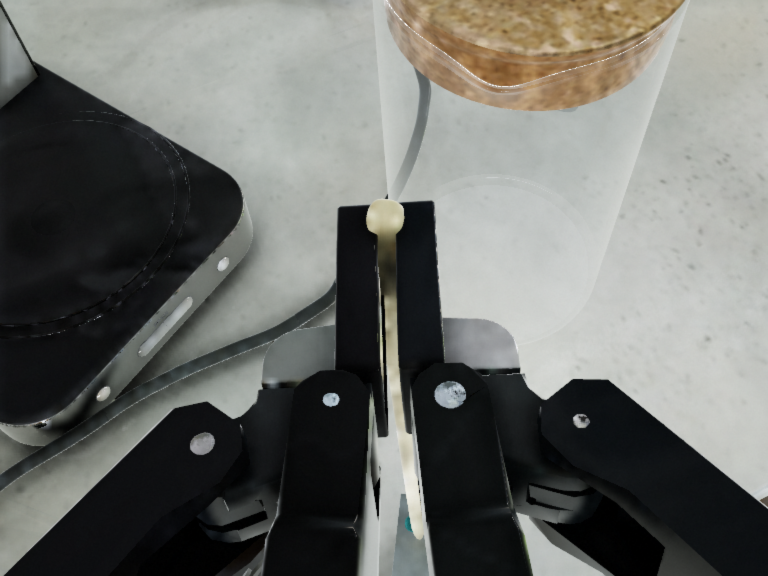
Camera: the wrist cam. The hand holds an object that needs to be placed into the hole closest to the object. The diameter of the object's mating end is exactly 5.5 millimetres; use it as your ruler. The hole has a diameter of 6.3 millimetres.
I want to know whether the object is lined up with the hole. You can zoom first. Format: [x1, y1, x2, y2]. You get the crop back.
[360, 476, 460, 576]
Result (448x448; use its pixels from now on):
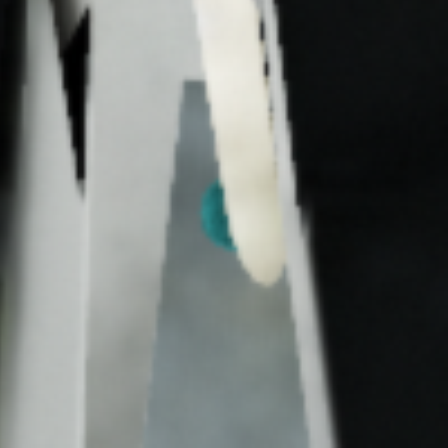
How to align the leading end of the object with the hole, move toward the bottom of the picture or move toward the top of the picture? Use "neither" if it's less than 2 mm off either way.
up
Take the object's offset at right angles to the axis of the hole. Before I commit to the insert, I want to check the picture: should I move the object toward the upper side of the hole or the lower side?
Move it toward the upper side in the picture.
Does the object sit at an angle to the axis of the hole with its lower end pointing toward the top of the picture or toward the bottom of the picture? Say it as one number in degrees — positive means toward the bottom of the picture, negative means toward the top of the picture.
-0.4
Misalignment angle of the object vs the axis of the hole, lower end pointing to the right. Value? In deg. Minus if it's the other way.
1.0
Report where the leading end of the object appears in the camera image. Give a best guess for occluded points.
[265, 272]
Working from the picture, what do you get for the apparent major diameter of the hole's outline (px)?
72
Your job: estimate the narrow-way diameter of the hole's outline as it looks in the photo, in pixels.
70
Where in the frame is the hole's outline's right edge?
[275, 212]
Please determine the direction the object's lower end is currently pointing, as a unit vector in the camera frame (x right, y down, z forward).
[0.06, 0.50, 0.86]
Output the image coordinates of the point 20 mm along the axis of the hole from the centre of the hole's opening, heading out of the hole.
[235, 148]
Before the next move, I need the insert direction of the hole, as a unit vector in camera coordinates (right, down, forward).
[0.05, 0.51, 0.86]
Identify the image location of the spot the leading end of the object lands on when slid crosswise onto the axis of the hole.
[238, 203]
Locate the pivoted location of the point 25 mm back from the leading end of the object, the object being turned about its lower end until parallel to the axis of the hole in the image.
[263, 193]
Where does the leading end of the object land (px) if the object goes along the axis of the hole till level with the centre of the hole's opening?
[266, 281]
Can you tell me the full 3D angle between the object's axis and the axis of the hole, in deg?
1.1
